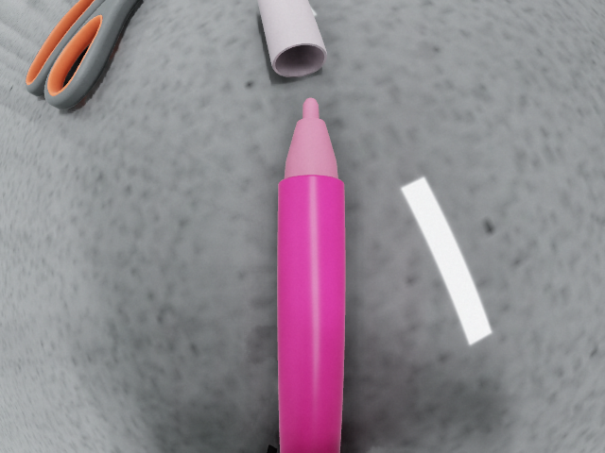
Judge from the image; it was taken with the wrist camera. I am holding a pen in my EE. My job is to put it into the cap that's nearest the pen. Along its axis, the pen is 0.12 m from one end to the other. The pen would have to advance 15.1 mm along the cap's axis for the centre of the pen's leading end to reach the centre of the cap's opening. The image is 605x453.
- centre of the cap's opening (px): (300, 61)
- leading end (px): (310, 100)
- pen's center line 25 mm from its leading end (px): (311, 193)
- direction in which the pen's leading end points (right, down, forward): [0.00, -0.99, 0.11]
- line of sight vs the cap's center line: 51.8°
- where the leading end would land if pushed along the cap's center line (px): (298, 57)
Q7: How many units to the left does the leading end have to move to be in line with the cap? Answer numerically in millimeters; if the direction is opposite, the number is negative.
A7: 0.0
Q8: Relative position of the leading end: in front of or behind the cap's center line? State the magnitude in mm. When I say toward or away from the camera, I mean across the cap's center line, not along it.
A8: 1.9 mm in front
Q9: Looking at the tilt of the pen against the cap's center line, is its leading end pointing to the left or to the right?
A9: right
